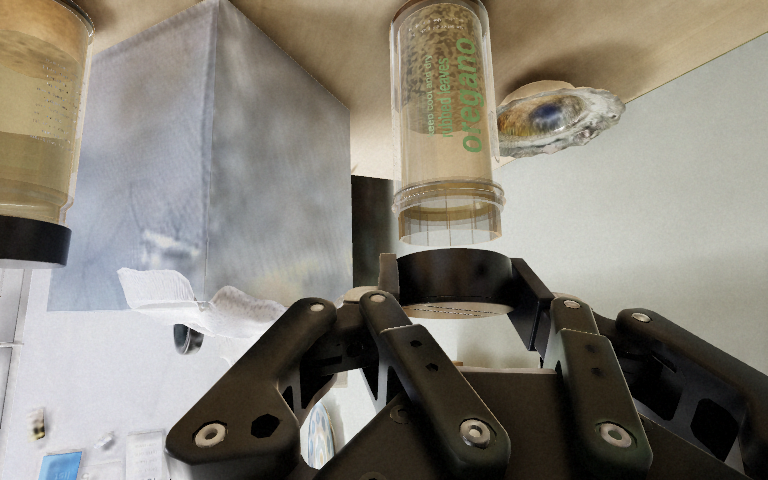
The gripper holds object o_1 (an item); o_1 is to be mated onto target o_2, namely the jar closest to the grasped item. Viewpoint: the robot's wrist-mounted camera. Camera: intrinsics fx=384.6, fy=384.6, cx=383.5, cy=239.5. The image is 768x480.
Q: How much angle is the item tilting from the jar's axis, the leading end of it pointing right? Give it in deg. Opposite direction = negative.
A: 0.1
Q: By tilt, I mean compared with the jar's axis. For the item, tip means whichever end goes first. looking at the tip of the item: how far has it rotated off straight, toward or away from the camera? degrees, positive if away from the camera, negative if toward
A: +8.7°
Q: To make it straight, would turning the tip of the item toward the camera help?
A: Yes
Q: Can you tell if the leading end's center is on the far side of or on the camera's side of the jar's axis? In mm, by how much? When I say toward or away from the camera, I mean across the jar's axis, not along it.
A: Can't tell exactly from this view: probably between 5 mm to the camera's side and 6 mm to the far side. A closer look or another angle would help.
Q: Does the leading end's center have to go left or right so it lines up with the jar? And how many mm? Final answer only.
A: 0 mm
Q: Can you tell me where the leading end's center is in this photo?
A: [449, 265]
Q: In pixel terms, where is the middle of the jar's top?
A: [449, 239]
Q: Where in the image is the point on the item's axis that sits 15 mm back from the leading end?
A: [451, 300]
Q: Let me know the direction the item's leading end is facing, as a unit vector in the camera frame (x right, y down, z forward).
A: [0.01, -0.95, 0.32]
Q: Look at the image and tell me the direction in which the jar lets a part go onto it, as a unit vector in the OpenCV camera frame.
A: [-0.02, -0.98, 0.18]
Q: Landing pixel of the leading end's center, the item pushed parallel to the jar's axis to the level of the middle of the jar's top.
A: [448, 239]
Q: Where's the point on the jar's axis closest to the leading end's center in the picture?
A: [450, 265]
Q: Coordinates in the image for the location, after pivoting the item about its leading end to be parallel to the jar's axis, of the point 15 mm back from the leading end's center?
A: [451, 300]
